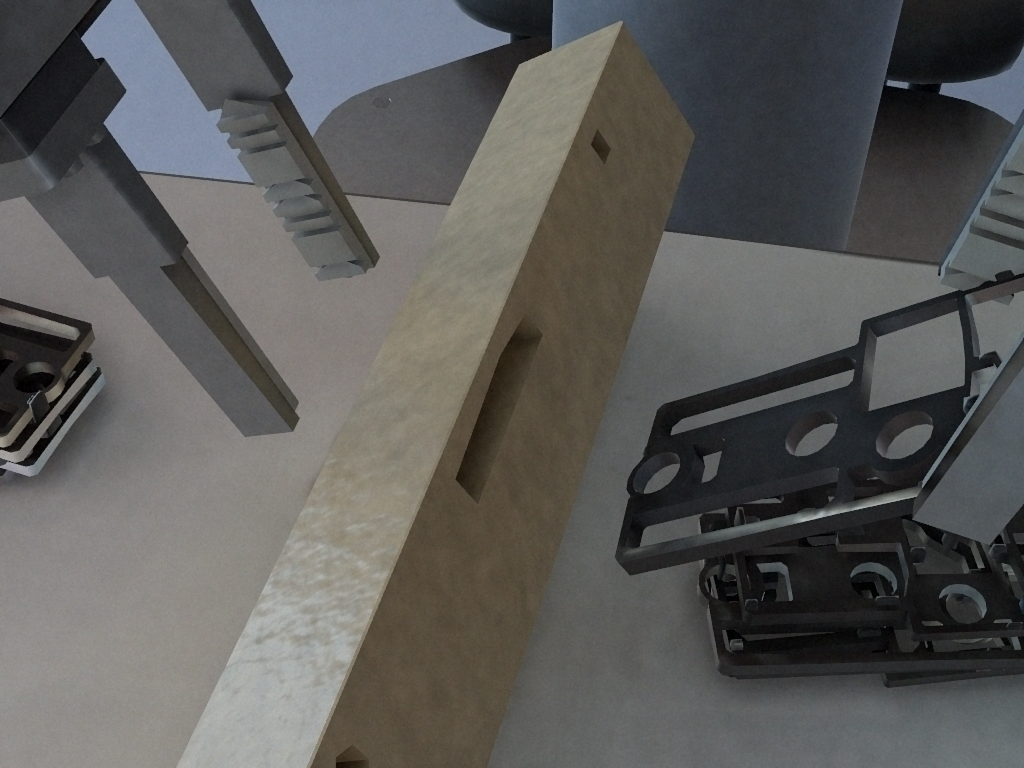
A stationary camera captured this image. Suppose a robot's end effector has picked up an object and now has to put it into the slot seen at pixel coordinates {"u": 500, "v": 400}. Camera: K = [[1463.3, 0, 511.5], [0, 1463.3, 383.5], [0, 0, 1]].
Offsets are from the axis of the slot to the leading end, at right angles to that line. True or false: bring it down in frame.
False
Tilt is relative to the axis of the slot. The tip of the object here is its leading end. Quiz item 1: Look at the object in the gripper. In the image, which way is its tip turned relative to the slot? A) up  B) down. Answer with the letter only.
B
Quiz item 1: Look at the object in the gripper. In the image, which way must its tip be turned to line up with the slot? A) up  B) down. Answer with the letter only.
A
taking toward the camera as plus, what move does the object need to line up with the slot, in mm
+16 mm
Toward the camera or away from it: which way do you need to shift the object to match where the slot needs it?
Toward
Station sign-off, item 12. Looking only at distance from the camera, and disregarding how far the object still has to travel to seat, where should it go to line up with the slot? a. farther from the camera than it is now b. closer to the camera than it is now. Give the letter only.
b
